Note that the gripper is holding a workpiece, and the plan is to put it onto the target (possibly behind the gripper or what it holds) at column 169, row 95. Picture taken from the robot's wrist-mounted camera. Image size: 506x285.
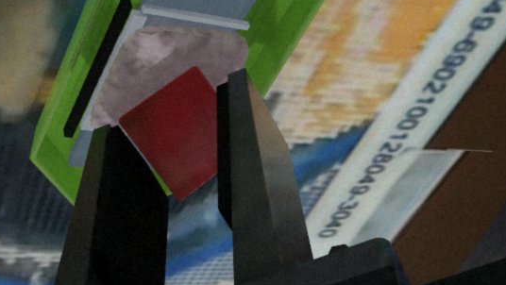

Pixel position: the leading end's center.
(188, 133)

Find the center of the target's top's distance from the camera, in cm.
21.2 cm

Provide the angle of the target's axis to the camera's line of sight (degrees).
50

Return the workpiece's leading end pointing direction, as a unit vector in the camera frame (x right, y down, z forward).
[0.10, -0.40, 0.91]

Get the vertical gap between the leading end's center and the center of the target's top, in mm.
11

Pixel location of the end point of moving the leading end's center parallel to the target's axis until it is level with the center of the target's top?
(178, 95)

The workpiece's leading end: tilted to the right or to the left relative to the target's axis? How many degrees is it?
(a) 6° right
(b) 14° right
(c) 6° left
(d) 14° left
b

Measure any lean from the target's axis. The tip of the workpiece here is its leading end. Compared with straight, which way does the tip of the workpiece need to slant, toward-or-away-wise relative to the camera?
Toward the camera

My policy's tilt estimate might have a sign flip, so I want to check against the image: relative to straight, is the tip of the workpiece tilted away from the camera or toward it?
The tip is tilted away from the camera.

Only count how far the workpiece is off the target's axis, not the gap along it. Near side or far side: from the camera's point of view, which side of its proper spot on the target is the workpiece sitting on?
Far side

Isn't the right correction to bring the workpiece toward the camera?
Yes

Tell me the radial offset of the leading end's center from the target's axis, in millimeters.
2
